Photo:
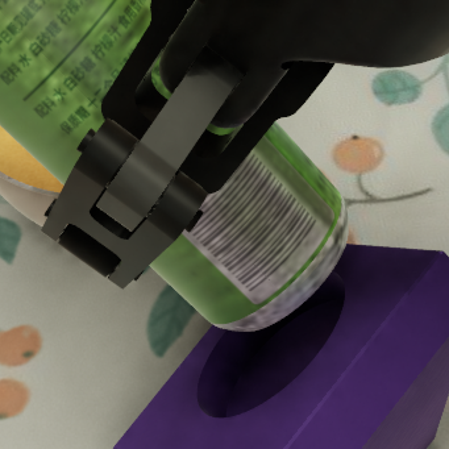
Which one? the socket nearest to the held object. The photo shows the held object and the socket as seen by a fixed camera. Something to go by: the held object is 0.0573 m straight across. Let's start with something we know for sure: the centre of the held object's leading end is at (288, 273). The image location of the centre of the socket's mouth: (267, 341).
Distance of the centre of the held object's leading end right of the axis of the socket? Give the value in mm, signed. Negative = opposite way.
19.6
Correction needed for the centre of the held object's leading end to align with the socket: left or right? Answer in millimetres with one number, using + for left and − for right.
19.6
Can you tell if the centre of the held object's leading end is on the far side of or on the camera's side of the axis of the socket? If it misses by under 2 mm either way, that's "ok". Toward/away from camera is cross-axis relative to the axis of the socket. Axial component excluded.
Far side
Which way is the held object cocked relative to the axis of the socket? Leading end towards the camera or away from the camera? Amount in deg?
0°
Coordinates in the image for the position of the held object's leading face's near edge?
(313, 295)
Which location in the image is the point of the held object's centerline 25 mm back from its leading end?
(236, 220)
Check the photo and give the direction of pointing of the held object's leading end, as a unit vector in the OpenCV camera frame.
[0.68, 0.59, 0.43]
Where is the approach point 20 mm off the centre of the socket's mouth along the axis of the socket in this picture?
(225, 299)
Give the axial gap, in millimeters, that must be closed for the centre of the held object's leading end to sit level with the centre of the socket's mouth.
4.6 mm
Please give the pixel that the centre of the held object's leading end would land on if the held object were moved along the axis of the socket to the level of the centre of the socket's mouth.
(297, 282)
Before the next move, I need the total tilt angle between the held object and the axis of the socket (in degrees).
1
